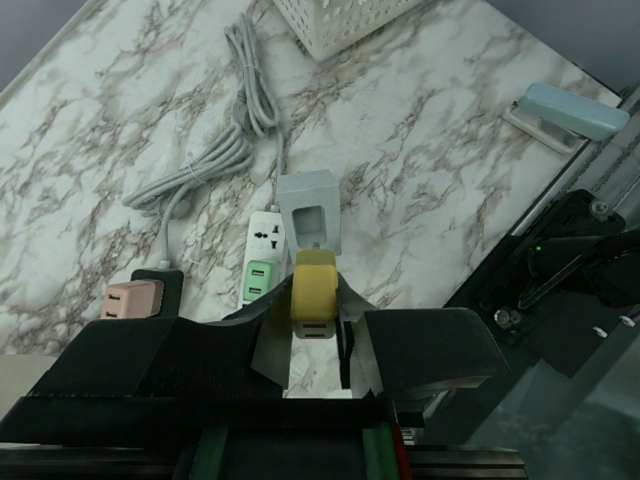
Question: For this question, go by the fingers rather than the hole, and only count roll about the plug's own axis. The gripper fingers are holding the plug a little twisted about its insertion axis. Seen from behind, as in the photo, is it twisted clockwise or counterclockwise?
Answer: Clockwise

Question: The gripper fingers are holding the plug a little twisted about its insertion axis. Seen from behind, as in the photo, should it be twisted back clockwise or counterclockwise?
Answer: Counterclockwise

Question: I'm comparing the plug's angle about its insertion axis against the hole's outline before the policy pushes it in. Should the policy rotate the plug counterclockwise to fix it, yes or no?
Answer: Yes.

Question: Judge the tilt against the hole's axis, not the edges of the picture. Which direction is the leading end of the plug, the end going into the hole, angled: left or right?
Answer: right

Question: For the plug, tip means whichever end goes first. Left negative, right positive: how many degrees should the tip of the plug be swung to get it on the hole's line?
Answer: -10°

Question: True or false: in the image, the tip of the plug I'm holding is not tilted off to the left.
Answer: True

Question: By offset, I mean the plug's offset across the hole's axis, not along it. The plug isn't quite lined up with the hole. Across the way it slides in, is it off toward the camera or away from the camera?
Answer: toward

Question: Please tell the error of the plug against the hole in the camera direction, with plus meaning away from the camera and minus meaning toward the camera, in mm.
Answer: -3.6 mm

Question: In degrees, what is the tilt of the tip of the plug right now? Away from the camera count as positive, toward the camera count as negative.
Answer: -12°
